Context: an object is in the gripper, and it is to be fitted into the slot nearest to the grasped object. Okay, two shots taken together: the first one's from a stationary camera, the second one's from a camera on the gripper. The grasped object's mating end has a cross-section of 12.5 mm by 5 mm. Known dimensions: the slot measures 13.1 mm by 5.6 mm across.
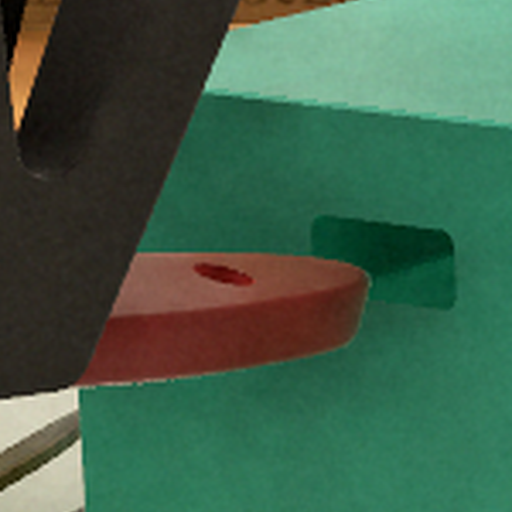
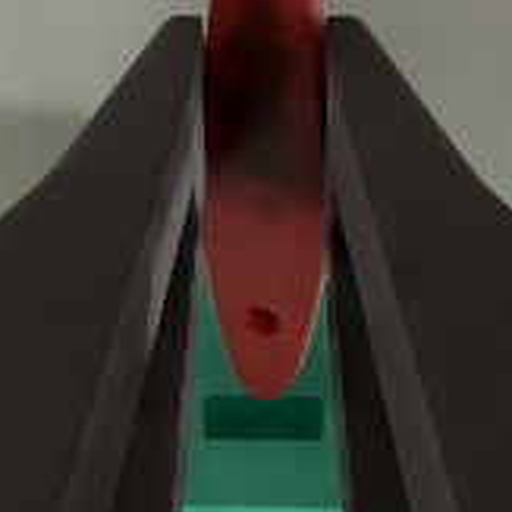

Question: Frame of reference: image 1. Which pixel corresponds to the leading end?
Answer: (355, 300)
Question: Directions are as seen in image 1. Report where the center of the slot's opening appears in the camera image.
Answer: (383, 262)
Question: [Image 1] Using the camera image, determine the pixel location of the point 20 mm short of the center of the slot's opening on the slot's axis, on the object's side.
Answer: (187, 316)
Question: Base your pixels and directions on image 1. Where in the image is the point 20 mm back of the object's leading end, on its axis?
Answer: (160, 313)
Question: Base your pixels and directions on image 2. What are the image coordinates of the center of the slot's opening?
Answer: (262, 417)
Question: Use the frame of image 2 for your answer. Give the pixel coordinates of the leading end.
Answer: (266, 383)
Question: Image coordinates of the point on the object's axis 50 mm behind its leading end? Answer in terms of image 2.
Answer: (265, 44)
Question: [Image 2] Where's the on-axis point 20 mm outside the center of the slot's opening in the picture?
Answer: (263, 278)
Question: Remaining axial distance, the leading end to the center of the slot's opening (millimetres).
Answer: 2.6 mm
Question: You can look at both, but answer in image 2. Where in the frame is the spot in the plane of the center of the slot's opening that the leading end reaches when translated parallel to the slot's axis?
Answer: (266, 399)
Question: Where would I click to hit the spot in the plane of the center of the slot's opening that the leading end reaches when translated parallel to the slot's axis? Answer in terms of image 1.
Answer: (379, 293)
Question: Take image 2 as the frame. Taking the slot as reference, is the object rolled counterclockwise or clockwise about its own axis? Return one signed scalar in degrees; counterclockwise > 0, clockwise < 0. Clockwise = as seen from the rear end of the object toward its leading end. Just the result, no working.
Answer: -14
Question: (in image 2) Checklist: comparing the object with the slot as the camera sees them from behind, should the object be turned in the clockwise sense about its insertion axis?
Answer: No
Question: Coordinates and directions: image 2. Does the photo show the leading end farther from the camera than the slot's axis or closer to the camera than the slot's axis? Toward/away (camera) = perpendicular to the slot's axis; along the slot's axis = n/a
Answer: farther
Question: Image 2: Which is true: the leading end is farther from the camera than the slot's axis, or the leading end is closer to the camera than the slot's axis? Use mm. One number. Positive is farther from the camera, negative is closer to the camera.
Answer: 2.2
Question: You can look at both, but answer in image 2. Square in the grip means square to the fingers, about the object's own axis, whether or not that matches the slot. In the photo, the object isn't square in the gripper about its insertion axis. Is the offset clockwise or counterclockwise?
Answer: Clockwise
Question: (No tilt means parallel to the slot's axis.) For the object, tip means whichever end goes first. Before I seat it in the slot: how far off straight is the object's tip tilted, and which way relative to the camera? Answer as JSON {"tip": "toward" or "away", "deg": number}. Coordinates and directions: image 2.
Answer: {"tip": "away", "deg": 8}
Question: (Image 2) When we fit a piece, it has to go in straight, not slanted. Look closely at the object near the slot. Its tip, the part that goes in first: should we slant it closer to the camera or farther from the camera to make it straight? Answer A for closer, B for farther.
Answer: A
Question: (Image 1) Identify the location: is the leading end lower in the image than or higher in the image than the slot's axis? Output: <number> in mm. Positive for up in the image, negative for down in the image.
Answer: -2.0
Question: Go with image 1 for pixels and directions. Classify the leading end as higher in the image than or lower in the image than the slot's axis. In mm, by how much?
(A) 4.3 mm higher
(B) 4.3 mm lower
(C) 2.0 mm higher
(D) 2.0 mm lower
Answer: D
